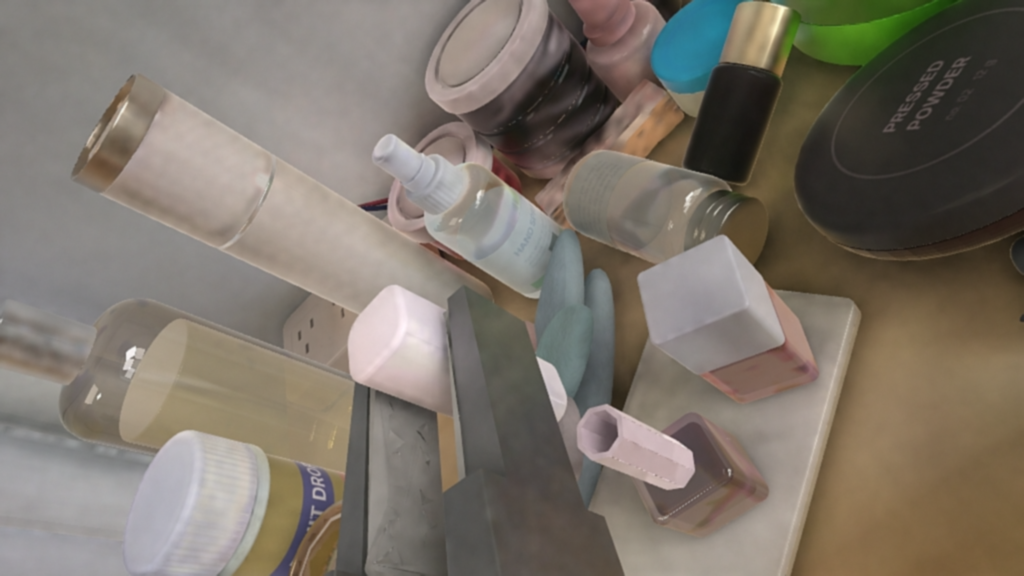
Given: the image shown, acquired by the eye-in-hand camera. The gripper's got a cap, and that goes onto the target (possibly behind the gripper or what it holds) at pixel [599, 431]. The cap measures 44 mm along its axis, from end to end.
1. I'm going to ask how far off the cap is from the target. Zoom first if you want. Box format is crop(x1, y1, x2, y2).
crop(320, 156, 740, 576)
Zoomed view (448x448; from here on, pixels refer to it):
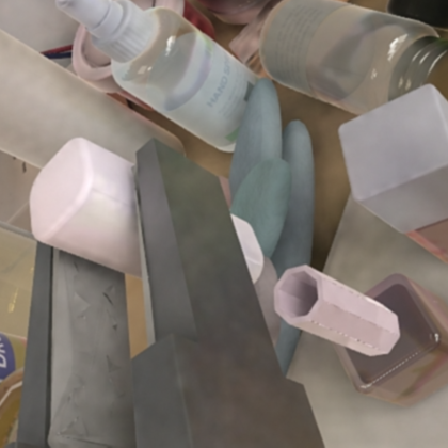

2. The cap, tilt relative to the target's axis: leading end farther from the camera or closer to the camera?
closer

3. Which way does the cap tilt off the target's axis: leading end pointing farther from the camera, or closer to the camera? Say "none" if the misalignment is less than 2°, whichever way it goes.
closer

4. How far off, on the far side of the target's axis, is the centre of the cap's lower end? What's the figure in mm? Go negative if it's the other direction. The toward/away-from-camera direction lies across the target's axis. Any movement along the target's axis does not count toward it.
-0.8
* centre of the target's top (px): x=297, y=294
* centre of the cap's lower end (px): x=230, y=263
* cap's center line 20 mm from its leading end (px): x=159, y=232
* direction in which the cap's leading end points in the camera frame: [0.69, 0.41, 0.59]
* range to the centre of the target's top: 15.6 cm
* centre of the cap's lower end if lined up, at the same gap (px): x=228, y=262
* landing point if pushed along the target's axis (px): x=300, y=295
